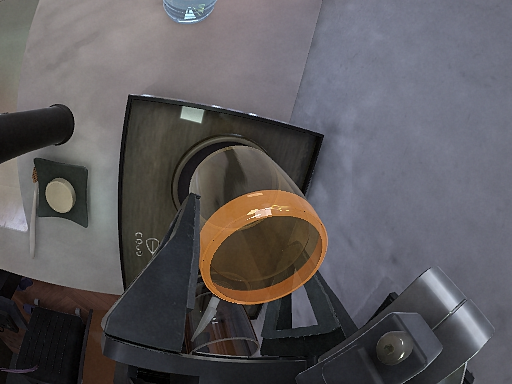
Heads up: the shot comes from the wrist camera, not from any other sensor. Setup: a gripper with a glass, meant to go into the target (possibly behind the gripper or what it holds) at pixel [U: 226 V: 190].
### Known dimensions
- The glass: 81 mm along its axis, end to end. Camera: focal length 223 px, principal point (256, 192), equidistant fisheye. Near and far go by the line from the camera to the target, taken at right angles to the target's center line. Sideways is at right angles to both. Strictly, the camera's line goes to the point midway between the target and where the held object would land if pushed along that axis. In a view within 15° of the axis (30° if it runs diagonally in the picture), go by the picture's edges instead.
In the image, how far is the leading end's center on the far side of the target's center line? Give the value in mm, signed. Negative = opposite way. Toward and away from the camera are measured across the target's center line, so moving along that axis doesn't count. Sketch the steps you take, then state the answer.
Leading end at (236, 191), target at (226, 190)
Gap along the axis ≈ 18.6 mm
Pushed straight in, it lands at (231, 182)
Its miss has a component of 4.8 px closer to the camera
Scale that way ≈ 1.07 px/mm
Offset = 4.8 / 1.07 = 4.5 mm
Answer: -4.5
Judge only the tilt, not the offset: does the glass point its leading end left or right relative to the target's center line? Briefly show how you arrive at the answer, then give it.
Leading end at (236, 191)
50 mm back along its center line: (253, 229)
If it were straight, that would be at (257, 227)
The difference has a component of 4.7 px left
At about 1.75 px/mm, that's 4.7 / 1.75 = 2.7 mm
Its tail end leans asin(2.7 / 50) = 3° that way, so its leading end points right
Answer: right
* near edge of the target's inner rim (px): (204, 147)
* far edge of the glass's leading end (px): (253, 224)
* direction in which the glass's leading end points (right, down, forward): [-0.26, -0.43, 0.86]
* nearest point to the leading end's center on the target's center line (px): (231, 199)
